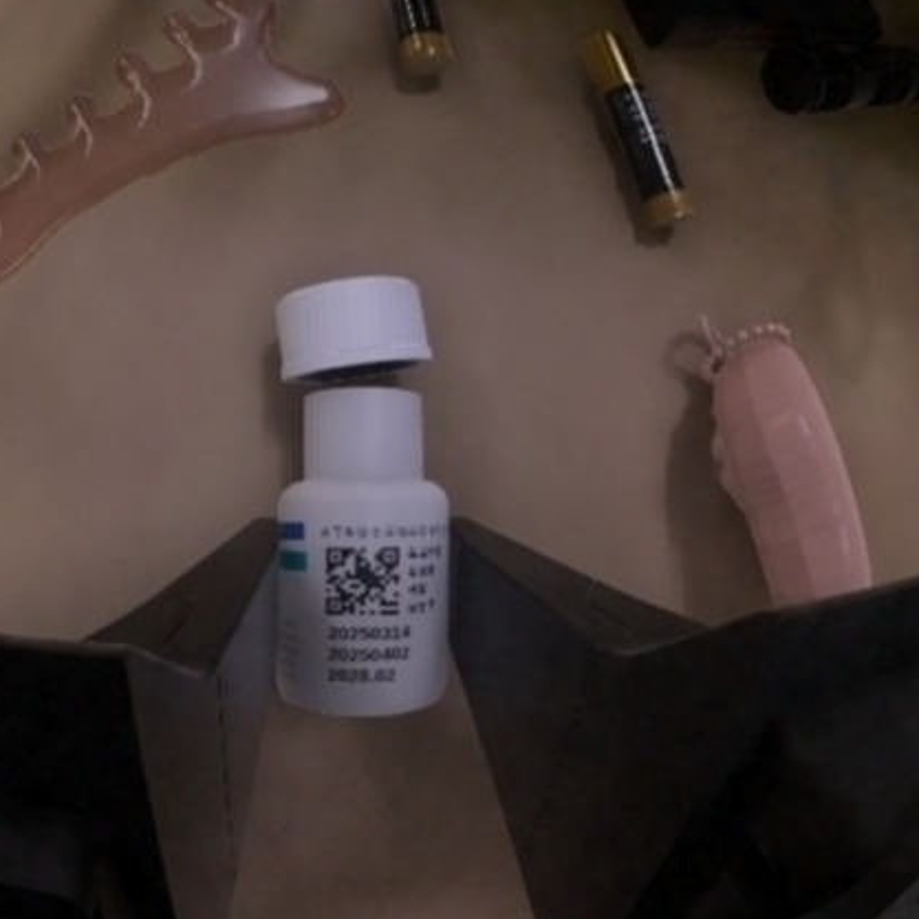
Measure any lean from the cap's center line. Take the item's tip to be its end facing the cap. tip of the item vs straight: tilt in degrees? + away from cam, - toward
+8°
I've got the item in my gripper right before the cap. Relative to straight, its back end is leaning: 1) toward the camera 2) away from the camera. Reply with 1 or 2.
1
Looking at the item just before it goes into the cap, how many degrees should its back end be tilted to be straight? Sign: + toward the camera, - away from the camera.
-8°
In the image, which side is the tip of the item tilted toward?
Right
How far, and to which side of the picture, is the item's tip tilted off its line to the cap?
7° to the right
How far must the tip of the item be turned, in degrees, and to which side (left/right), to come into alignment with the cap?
7 degrees, left
